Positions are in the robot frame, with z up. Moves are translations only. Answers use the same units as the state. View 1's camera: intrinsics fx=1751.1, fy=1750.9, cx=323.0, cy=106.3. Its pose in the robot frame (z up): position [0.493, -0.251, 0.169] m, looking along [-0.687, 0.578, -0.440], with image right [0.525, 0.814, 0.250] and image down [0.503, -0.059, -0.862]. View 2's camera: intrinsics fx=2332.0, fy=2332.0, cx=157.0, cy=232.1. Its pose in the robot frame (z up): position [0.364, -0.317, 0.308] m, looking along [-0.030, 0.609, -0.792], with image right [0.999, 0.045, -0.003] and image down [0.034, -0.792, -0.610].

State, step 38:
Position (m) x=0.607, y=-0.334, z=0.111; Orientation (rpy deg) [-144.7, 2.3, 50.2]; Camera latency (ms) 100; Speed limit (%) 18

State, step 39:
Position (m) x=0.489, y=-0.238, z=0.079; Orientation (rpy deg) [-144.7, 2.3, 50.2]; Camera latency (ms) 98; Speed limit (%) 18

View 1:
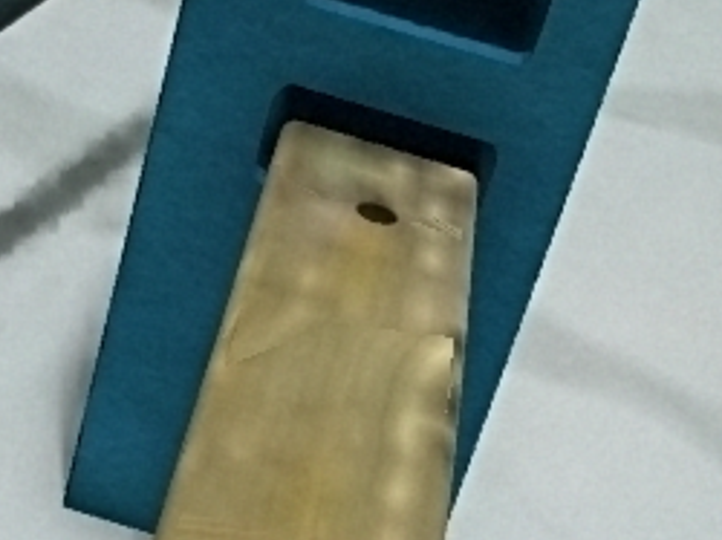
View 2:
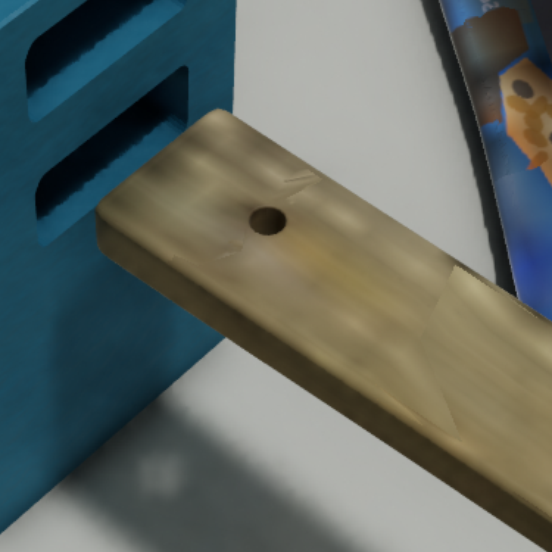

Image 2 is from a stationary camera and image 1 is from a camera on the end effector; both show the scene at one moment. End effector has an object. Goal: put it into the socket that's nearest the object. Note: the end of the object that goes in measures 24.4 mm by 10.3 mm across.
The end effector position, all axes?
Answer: x=0.489, y=-0.238, z=0.079
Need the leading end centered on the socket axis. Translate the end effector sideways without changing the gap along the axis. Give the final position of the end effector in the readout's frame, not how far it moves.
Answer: x=0.489, y=-0.238, z=0.077
